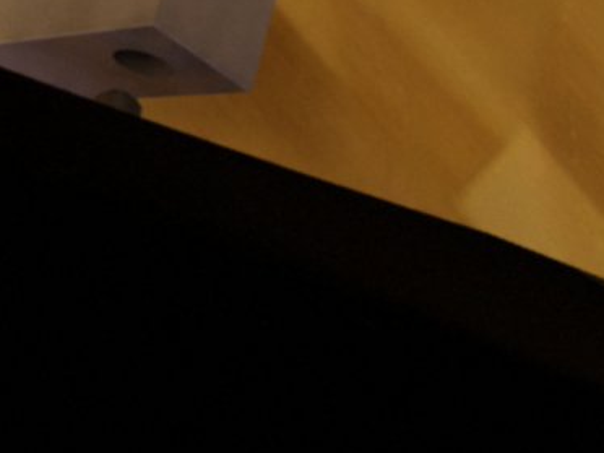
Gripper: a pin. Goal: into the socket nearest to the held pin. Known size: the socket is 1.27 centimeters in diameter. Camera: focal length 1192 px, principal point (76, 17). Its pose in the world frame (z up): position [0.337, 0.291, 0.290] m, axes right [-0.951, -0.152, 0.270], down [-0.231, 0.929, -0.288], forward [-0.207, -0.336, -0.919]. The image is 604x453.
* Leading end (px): (118, 100)
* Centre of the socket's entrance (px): (143, 64)
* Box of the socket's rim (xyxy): [113, 49, 174, 77]
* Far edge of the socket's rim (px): (140, 74)
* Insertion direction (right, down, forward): [0.30, -0.88, 0.36]
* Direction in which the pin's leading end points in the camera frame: [0.22, -0.77, 0.60]
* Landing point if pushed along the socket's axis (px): (130, 64)
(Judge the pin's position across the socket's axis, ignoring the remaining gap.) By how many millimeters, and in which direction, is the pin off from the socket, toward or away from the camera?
2.6 mm away from the camera
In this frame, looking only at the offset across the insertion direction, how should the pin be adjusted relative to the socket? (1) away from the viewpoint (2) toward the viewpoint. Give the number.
2
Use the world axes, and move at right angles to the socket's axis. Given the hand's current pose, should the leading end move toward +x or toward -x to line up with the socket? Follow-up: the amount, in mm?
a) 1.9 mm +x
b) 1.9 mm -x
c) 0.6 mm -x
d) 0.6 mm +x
b
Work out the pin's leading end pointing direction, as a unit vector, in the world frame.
[-0.15, -0.95, -0.27]
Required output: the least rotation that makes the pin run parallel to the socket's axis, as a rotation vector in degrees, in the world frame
[-15, 2, 0]
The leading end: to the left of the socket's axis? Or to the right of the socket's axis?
Left
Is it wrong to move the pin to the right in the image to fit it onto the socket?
No
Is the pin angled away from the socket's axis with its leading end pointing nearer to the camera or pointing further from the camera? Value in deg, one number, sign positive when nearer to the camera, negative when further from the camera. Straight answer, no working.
-15
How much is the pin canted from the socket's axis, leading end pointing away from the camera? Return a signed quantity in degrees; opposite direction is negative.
15
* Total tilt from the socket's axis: 16°
